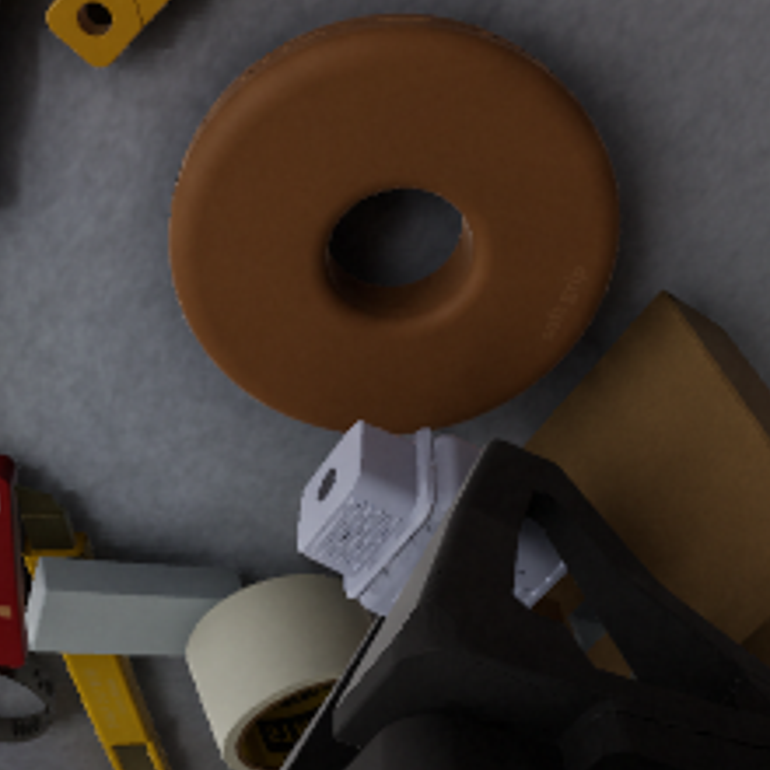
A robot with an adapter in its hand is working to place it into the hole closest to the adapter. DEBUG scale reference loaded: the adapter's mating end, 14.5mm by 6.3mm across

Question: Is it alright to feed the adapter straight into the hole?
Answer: No. Swing the adapter's back end 6° to the near side, pivoting on its leading end. Turn it 4° counterclockwise, as seen from its back end. Then push it straight in.
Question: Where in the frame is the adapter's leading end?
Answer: (581, 596)
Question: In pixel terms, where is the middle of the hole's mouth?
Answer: (606, 604)
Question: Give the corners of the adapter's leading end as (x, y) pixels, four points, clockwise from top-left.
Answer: (556, 606), (602, 561), (608, 585), (560, 630)
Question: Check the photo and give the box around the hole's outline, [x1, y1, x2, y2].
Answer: [571, 559, 644, 650]
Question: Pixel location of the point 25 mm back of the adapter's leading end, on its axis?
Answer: (472, 550)
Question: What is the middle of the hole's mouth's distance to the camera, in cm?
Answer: 19.3 cm
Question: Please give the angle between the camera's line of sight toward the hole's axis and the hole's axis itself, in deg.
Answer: 49
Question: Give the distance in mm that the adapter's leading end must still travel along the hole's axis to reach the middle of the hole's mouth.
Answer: 6.4 mm
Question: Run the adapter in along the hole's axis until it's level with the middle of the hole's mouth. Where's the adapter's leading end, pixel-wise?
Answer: (605, 604)
